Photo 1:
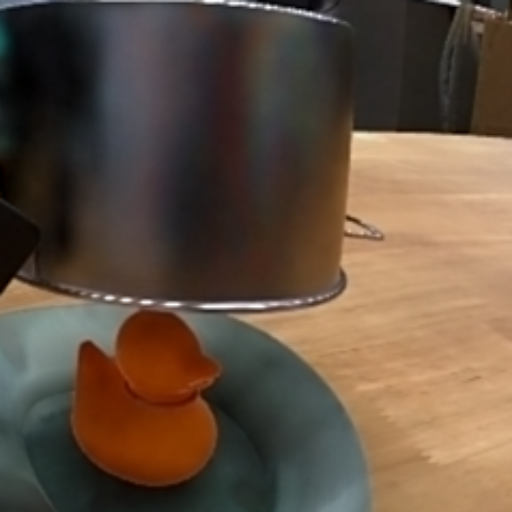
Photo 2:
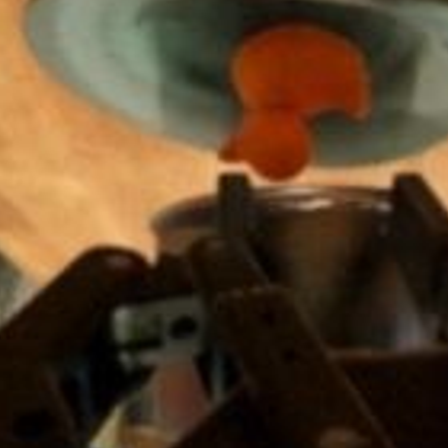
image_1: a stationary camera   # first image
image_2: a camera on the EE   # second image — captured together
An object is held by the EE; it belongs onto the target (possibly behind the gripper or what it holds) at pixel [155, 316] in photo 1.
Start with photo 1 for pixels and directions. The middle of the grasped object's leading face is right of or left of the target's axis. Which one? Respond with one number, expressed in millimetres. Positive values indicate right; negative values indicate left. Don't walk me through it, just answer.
4.0
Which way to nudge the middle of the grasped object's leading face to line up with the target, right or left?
Left
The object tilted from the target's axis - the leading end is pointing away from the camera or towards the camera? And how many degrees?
Towards, 8°
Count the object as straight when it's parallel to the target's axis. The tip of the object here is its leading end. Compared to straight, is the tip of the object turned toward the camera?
Yes
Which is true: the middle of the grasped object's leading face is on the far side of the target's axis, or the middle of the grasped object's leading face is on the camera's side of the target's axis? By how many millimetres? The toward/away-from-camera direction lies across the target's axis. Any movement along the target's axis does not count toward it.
Far side, 11.0 mm
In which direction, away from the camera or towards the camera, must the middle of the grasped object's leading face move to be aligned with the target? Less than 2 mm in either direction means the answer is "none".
Towards
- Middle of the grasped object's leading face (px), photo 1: [170, 257]
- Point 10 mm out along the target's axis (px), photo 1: [155, 283]
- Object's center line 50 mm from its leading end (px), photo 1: [171, 77]
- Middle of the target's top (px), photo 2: [275, 176]
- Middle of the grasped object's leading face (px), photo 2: [293, 225]
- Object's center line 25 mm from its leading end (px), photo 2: [296, 299]
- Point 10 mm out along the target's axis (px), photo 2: [272, 204]
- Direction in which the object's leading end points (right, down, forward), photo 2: [-0.01, -0.90, 0.43]
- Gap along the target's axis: 13.2 mm
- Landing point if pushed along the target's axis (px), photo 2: [297, 188]
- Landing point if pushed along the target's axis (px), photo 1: [170, 299]
